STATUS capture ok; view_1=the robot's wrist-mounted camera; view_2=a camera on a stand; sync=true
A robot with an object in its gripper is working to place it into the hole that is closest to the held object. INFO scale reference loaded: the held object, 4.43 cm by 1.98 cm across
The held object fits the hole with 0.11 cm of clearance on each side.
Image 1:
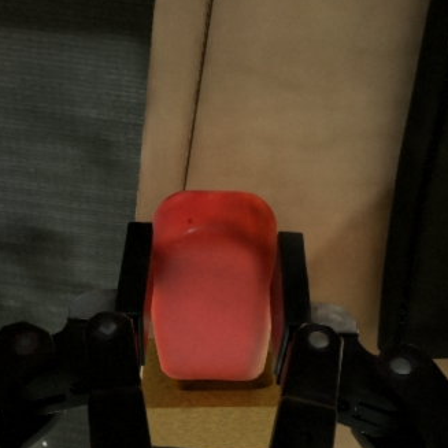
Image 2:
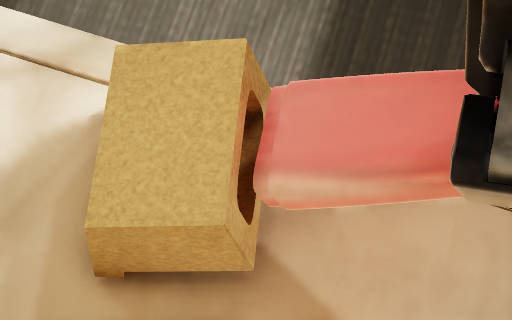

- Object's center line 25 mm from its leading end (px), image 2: [337, 141]
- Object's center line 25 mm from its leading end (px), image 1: [212, 339]
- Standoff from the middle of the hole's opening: 8 mm
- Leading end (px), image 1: [212, 360]
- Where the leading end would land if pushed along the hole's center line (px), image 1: [213, 370]
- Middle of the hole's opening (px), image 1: [222, 369]
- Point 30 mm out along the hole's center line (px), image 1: [217, 330]
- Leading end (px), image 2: [272, 146]
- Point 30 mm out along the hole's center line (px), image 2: [334, 154]
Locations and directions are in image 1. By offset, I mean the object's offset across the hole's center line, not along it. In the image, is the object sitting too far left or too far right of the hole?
Left
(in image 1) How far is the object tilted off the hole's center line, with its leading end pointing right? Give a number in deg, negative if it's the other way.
-3
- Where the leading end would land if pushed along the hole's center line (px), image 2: [251, 146]
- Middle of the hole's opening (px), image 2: [250, 156]
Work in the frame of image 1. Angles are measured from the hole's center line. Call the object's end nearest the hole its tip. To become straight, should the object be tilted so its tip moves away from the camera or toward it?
It should be tilted so its tip moves toward the camera.
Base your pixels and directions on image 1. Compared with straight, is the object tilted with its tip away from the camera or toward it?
It's tilted with its tip away from the camera.
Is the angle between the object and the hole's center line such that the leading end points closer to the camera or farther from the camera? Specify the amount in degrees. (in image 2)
13° farther
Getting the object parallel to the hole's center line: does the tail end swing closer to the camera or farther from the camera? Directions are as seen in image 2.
Farther
